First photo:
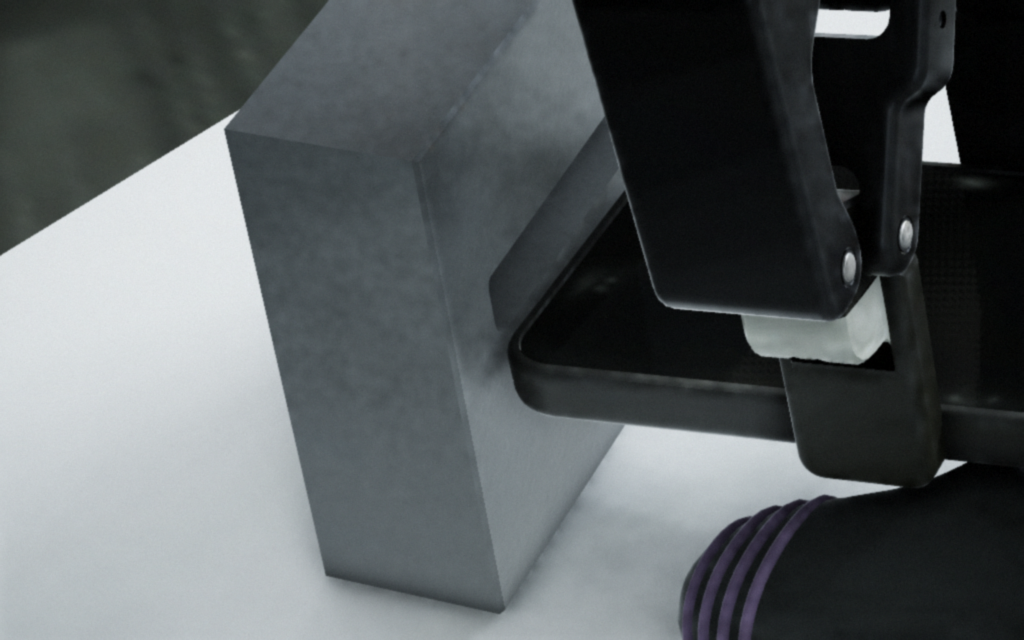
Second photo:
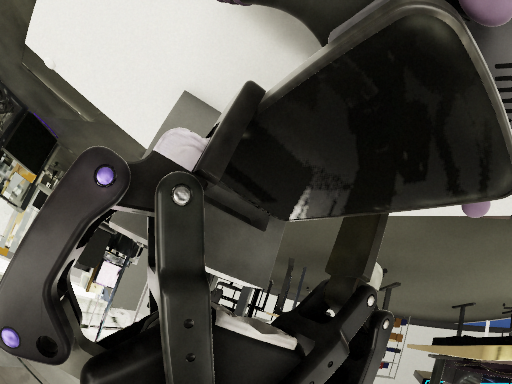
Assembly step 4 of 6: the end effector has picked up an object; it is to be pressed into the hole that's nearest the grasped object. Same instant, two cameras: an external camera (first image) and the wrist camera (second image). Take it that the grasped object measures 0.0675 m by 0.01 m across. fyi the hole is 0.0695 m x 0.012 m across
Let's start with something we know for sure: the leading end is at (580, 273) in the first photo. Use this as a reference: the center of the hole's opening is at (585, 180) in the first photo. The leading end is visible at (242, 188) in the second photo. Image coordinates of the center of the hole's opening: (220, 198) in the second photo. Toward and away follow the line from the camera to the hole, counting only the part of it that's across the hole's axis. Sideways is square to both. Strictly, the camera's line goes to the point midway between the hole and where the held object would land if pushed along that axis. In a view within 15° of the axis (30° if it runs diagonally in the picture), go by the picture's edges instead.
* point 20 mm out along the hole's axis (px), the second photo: (236, 191)
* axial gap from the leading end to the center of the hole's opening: 1.9 mm
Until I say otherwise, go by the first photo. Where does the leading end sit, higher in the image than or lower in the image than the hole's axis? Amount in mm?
lower, 14.8 mm
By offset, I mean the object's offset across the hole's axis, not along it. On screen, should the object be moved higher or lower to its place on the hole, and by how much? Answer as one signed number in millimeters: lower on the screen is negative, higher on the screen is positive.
+14.8 mm
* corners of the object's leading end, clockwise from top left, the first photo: (647, 154), (657, 203), (509, 398), (497, 347)
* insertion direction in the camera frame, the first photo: [-0.89, -0.17, 0.41]
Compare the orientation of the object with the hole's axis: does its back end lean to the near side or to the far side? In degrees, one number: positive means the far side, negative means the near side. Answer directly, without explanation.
-3
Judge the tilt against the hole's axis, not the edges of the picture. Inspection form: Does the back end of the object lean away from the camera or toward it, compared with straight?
The back end leans 3° toward the camera.
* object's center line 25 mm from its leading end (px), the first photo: (721, 285)
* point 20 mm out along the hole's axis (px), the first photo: (698, 199)
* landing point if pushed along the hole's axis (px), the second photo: (240, 189)
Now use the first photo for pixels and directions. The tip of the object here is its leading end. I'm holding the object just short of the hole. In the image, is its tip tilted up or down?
Down
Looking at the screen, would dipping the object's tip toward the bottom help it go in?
No
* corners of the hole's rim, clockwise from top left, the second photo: (172, 160), (270, 215), (265, 232), (162, 178)
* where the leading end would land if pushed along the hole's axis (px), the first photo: (569, 271)
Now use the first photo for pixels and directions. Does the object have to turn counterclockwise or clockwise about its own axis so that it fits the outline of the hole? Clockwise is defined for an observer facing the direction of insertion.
counterclockwise
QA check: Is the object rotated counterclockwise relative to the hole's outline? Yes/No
No
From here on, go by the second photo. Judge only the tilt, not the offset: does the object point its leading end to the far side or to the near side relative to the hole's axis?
far side
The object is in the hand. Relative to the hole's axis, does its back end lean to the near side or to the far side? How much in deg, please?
near side, 5°
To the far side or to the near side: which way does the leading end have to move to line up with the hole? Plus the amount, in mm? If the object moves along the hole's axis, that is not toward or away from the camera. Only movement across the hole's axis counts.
near side, 14.8 mm
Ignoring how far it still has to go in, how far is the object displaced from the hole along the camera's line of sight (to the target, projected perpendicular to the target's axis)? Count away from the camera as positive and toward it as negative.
+14.8 mm
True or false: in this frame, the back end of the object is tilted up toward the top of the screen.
False
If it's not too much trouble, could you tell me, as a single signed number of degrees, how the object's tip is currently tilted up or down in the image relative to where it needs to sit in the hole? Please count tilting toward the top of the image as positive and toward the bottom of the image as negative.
+3°
